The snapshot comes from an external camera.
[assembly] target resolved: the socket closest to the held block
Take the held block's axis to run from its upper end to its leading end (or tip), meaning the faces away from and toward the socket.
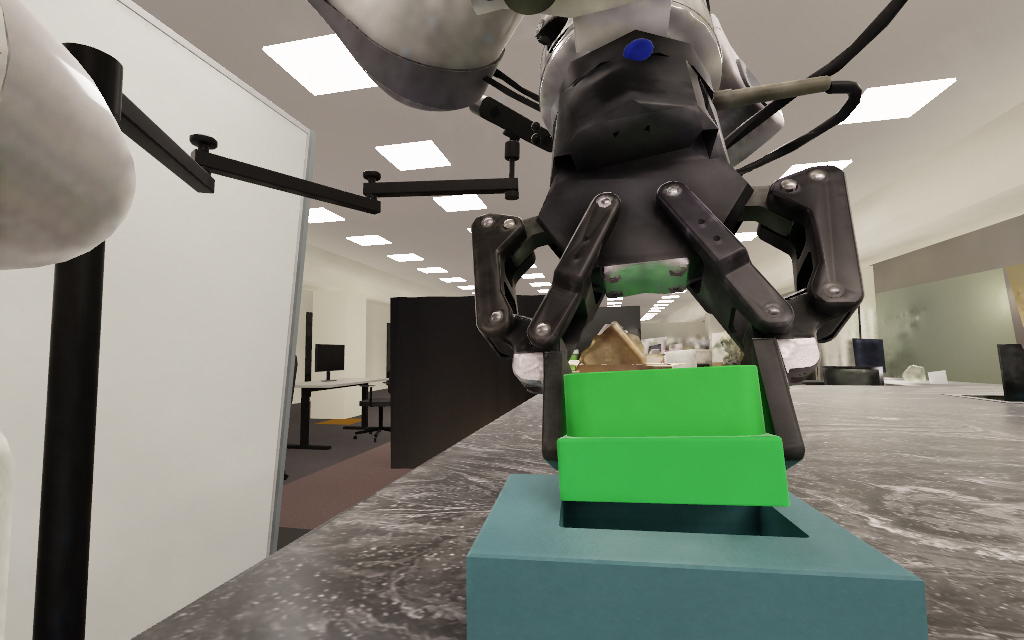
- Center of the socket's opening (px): (667, 509)
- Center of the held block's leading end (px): (665, 492)
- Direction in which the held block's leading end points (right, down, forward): [0.04, 0.98, -0.17]
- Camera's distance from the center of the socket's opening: 16.0 cm
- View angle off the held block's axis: 78.5°
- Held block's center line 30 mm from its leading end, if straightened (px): (661, 397)
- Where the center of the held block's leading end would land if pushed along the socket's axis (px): (665, 507)
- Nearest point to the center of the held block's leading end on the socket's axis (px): (666, 494)

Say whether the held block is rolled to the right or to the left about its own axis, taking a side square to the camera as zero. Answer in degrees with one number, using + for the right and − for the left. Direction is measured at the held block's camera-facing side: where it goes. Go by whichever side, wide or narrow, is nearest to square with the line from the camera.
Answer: 1.9

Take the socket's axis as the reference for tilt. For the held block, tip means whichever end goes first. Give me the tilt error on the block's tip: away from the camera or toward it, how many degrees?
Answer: Toward the camera, 5.1°

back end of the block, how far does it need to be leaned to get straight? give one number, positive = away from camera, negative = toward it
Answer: -5.1°

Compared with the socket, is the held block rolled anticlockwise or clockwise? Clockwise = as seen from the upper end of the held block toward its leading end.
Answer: Clockwise

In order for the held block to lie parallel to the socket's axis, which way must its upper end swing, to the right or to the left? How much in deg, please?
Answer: Right, 3.1°

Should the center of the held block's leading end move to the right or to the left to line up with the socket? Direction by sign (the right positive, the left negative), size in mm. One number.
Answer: 1
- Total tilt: 5.9°
